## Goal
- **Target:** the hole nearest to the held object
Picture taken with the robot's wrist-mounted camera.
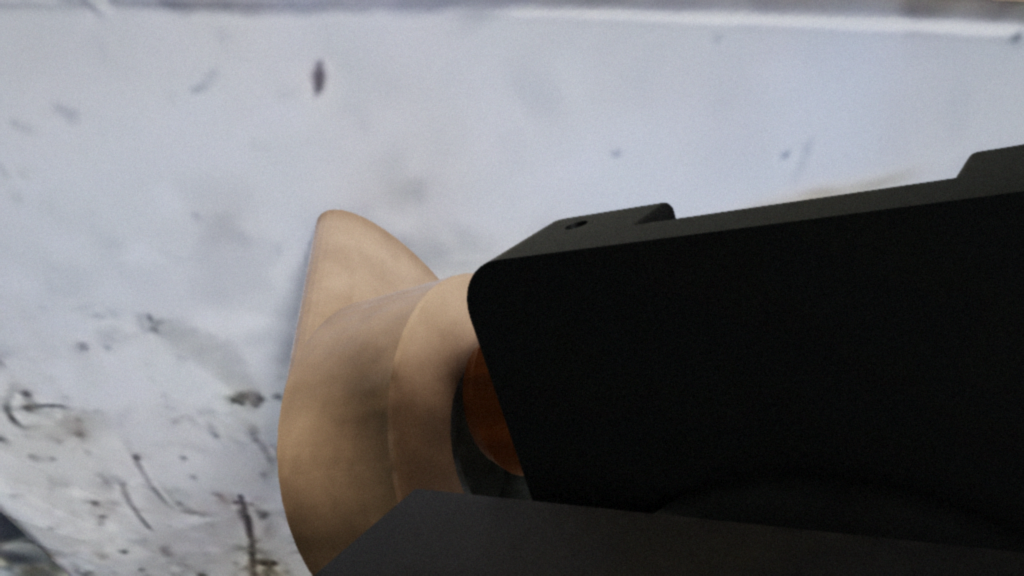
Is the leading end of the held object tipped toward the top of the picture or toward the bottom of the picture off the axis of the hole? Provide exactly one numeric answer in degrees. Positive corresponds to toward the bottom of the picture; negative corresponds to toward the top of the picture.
-1.3
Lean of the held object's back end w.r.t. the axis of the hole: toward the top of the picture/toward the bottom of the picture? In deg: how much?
1.3° down
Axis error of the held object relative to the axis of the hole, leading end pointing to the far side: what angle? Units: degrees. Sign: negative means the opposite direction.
1.1
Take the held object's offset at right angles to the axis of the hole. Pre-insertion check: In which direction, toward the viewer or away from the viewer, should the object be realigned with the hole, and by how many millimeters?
Away from the viewer, 4.5 mm
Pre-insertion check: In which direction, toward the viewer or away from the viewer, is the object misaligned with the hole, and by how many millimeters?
Toward the viewer, 4.5 mm
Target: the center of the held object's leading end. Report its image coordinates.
[500, 401]
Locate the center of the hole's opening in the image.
[504, 440]
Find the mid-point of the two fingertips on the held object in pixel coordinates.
[1014, 307]
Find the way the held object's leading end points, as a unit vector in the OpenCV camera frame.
[-0.83, 0.19, 0.53]
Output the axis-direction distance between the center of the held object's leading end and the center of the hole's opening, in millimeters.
3.6
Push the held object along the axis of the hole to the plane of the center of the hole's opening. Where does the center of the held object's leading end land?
[488, 403]
